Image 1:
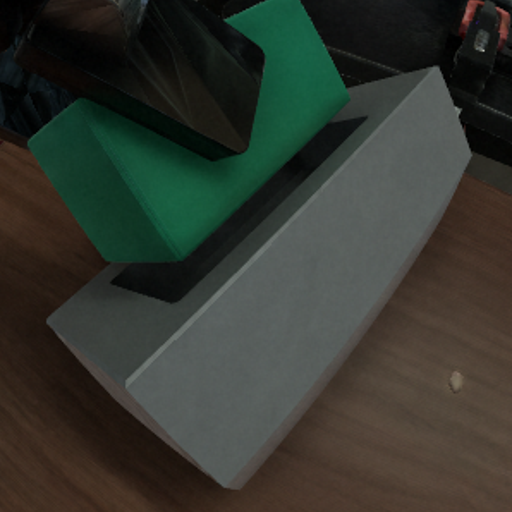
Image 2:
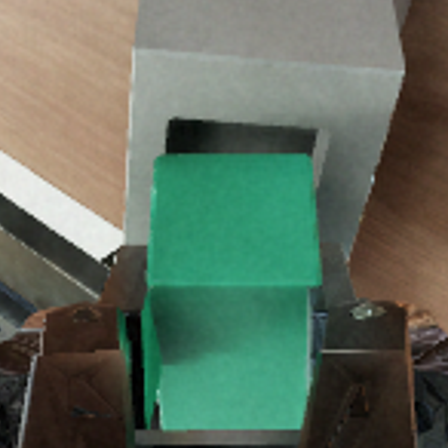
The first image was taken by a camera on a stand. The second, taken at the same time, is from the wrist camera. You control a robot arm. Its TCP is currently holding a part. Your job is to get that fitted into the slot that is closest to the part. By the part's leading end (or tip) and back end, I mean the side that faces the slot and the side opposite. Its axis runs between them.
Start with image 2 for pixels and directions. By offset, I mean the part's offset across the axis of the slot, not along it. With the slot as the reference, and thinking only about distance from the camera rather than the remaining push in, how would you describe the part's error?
Further from the camera than the target

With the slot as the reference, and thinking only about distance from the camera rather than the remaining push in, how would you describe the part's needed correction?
Closer to the camera

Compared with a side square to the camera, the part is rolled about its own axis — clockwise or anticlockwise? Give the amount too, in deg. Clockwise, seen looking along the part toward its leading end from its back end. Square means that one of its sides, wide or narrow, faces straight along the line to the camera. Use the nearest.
0°

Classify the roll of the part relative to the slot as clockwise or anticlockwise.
Anticlockwise

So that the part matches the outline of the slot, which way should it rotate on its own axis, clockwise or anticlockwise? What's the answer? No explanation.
Clockwise
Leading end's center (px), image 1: (238, 174)
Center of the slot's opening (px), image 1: (244, 195)
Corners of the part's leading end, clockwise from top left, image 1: (105, 264), (269, 125), (354, 99), (183, 265)
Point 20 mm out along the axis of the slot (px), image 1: (195, 113)
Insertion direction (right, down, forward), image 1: [0.49, 0.81, 0.33]
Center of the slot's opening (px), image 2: (231, 230)
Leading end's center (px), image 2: (232, 252)
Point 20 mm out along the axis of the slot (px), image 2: (230, 312)
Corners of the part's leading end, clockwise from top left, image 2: (152, 151), (312, 151), (296, 332), (168, 331)
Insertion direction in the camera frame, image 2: [0.04, -0.62, 0.78]
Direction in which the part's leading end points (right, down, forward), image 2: [0.03, -0.64, 0.77]
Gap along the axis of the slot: 4.2 mm
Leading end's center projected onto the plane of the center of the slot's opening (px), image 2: (232, 236)
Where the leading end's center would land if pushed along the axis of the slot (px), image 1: (248, 191)
